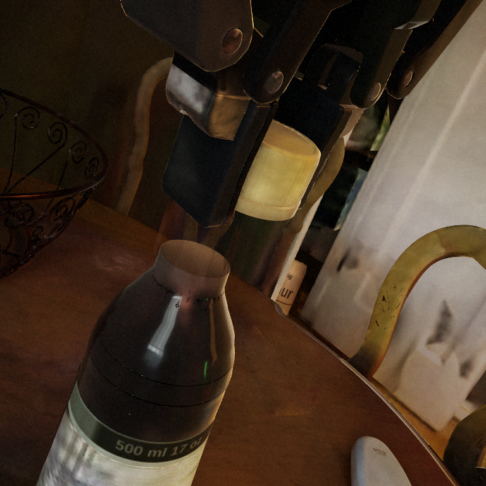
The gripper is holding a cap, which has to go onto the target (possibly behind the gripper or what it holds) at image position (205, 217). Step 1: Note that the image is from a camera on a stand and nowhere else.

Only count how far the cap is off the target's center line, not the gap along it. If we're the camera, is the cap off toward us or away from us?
toward us
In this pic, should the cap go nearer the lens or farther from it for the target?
Farther
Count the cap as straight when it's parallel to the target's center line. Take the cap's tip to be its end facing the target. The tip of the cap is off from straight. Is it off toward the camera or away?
away
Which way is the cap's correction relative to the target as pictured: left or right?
Left
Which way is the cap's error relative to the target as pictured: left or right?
Right
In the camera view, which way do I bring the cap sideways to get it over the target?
To the left
